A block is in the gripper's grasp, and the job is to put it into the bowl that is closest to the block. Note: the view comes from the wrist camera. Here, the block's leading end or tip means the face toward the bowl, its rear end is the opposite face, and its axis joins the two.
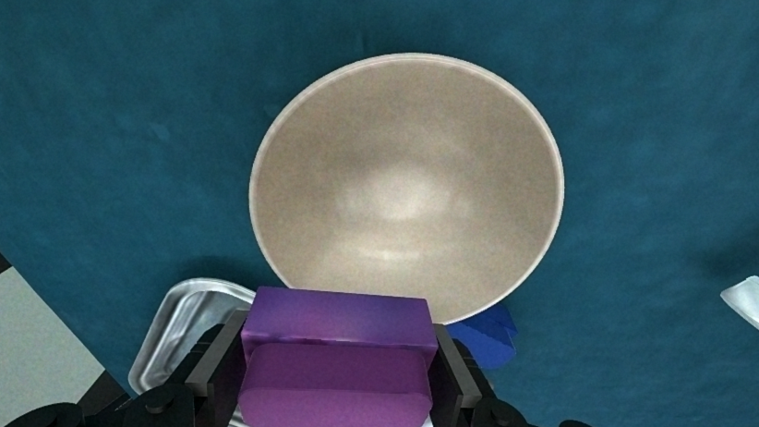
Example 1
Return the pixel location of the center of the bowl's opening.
(401, 231)

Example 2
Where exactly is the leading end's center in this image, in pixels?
(341, 318)

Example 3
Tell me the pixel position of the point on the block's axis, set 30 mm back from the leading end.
(335, 394)

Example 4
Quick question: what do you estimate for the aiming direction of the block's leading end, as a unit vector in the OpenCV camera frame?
[-0.02, -0.59, 0.81]

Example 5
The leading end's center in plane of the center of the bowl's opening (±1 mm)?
no

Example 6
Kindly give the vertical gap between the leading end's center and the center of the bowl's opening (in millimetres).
20.8 mm

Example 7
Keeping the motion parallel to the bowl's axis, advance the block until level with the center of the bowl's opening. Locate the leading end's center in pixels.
(347, 282)

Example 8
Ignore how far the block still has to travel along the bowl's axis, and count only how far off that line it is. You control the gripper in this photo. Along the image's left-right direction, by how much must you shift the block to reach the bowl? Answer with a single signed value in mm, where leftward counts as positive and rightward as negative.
-21.3 mm

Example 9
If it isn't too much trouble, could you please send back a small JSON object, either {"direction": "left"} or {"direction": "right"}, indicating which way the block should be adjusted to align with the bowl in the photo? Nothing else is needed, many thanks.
{"direction": "right"}

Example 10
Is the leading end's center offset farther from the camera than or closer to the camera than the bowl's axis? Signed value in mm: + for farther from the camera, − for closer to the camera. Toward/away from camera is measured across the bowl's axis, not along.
28.8

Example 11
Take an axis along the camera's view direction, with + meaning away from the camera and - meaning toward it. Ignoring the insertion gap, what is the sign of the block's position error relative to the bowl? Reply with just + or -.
+

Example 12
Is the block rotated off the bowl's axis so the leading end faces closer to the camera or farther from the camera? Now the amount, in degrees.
closer, 1°

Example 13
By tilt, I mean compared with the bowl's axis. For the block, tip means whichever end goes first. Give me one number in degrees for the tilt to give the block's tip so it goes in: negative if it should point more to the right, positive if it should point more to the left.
-4°

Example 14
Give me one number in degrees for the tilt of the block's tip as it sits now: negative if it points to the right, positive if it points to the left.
+4°

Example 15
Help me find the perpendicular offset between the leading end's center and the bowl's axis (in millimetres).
35.8 mm
